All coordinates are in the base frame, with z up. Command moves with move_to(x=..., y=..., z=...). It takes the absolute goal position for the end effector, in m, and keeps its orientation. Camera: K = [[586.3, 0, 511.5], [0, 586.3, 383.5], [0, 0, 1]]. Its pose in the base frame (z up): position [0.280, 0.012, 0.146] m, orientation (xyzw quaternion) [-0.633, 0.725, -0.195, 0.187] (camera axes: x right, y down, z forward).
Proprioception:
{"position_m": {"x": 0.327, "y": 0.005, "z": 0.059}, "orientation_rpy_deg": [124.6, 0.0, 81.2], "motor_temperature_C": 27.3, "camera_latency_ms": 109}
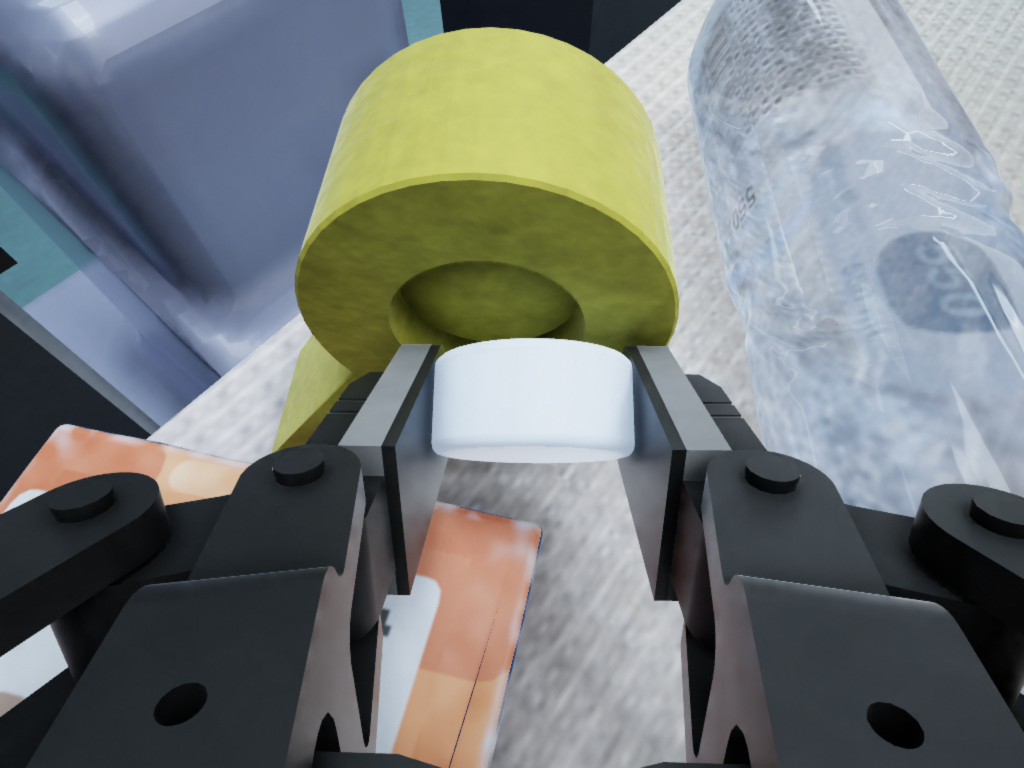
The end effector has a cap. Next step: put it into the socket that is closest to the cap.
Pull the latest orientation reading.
[124.6, 0.0, 81.2]
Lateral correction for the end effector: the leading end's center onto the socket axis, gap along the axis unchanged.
move_to(x=0.328, y=0.013, z=0.059)
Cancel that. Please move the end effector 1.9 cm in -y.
move_to(x=0.327, y=-0.014, z=0.059)
